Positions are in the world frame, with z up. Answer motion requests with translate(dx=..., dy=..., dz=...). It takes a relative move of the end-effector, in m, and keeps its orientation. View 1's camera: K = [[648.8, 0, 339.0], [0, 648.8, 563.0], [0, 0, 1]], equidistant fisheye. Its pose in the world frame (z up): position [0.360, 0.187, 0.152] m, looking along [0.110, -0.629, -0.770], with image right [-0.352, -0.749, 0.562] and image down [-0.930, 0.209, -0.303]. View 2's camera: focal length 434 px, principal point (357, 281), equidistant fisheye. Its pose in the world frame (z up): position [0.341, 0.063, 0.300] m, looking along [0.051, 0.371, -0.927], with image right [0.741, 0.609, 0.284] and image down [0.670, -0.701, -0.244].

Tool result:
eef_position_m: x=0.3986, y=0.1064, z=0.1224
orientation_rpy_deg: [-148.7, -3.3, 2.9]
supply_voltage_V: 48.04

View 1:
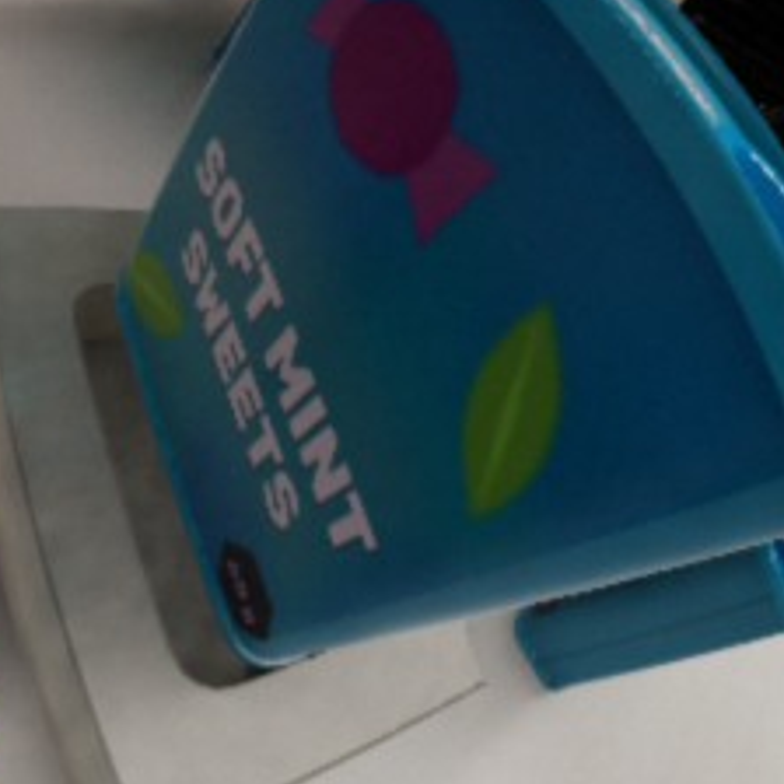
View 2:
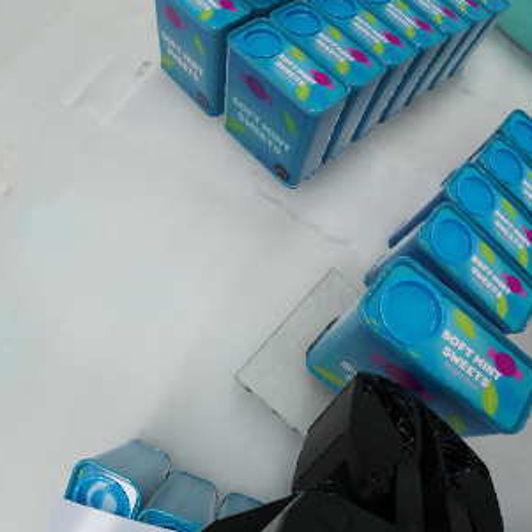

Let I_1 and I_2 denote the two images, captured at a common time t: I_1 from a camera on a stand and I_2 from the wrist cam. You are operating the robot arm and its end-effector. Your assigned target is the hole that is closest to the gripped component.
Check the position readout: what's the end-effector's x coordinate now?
0.3986
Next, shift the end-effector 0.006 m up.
translate(dx=0.0000, dy=0.0000, dz=0.0060)
